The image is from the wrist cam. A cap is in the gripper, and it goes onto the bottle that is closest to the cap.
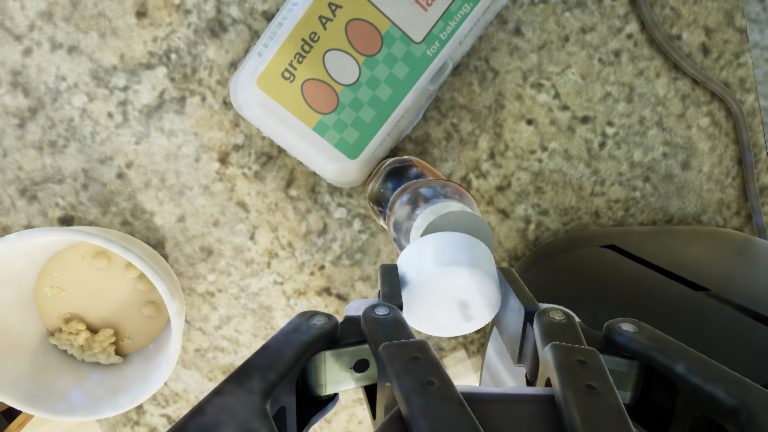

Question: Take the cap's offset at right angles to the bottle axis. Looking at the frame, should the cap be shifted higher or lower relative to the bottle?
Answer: Higher
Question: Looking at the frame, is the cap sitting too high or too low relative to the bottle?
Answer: Too low
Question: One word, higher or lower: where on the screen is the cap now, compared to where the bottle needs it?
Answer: lower
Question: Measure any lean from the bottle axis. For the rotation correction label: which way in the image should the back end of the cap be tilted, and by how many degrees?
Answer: Right, 8.0°
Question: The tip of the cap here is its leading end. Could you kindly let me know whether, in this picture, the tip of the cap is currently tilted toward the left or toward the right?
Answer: The tip is tilted toward the right.
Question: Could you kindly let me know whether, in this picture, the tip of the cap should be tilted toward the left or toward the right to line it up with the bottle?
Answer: The tip should be tilted toward the left.
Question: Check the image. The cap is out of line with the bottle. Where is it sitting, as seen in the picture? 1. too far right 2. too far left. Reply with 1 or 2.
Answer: 2
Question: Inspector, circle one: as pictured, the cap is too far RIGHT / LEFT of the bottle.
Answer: Left
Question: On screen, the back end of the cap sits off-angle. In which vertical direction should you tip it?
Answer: Up
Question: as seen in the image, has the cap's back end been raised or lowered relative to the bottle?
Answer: it's been lowered.
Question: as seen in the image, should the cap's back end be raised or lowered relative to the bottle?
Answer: it should be raised.
